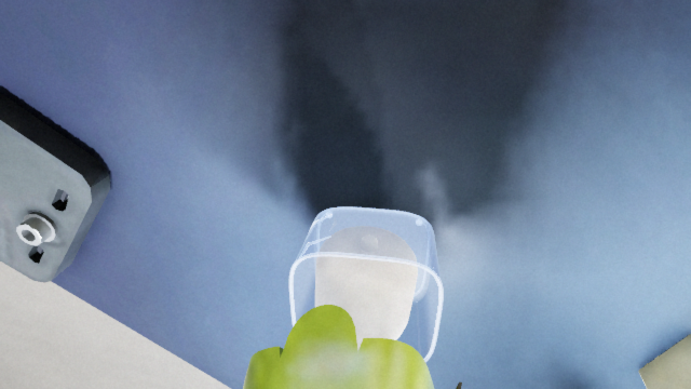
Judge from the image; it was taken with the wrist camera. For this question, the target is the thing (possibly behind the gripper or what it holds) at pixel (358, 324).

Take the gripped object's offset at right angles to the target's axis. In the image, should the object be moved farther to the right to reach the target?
Yes

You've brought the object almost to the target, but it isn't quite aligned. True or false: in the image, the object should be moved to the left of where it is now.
False

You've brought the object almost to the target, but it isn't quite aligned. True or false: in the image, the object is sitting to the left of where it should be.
True

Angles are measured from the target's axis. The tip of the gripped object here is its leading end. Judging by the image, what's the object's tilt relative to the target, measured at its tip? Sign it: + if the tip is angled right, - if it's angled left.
-5°

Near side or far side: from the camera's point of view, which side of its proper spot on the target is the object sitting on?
Near side

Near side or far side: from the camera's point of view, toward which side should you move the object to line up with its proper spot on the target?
Far side

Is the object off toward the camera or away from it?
toward

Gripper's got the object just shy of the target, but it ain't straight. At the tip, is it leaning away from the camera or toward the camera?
Toward

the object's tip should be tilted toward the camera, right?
no
